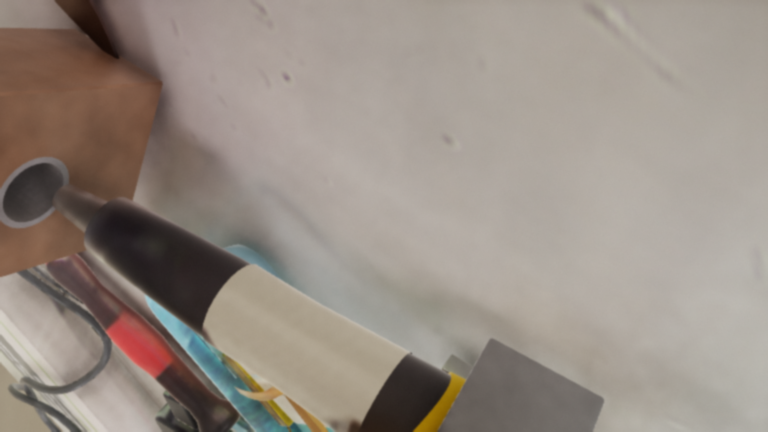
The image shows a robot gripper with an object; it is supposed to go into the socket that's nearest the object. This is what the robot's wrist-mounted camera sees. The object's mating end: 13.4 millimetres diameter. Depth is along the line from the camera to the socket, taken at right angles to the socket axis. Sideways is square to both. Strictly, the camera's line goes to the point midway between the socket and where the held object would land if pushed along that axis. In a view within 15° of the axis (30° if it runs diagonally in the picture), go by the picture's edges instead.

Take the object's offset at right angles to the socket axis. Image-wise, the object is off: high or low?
High

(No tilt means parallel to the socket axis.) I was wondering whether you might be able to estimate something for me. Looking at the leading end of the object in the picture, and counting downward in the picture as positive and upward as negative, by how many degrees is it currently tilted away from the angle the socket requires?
+3°

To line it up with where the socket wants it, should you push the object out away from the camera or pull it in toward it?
Pull in

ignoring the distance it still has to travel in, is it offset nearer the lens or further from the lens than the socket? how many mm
further from the lens, 2.0 mm
